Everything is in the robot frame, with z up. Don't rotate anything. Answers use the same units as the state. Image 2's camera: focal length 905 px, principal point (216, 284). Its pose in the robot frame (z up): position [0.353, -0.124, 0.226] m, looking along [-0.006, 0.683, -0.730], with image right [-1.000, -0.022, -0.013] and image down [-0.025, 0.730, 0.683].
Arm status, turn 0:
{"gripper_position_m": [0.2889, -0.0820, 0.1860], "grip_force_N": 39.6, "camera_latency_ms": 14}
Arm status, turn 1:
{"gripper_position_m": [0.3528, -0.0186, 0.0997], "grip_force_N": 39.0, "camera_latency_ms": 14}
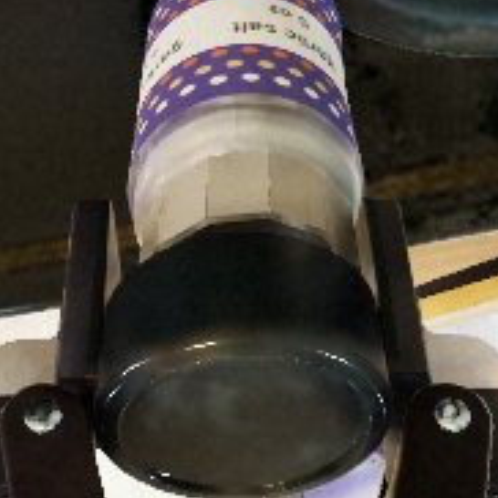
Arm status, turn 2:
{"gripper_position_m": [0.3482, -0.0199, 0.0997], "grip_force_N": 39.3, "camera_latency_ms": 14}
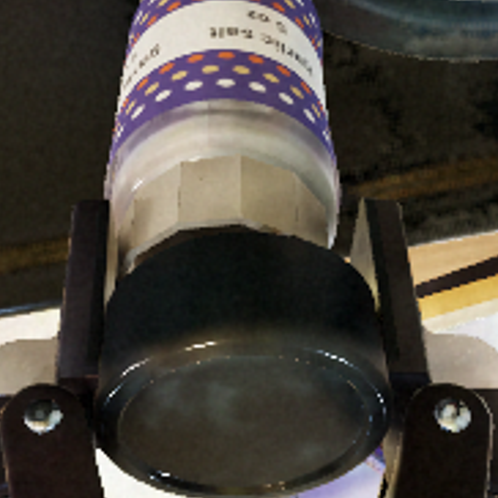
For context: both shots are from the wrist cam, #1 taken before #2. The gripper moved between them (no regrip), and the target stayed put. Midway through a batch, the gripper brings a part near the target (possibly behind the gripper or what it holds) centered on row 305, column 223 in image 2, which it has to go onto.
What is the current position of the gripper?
[0.3482, -0.0199, 0.0997]
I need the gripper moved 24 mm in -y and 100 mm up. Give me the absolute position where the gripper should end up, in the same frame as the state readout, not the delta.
[0.3482, -0.0439, 0.1997]
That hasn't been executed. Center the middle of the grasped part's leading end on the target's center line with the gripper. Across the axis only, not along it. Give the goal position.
[0.3512, -0.0164, 0.0997]
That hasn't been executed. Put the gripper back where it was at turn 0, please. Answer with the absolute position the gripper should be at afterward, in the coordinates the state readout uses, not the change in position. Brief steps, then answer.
Now at [0.3482, -0.0199, 0.0997]
Move by [-0.0593, -0.0621, 0.0863]
x: 0.3482 - 0.0593 = 0.2889
y: -0.0199 - 0.0621 = -0.0820
z: 0.0997 + 0.0863 = 0.1860
So: [0.2889, -0.0820, 0.1860]
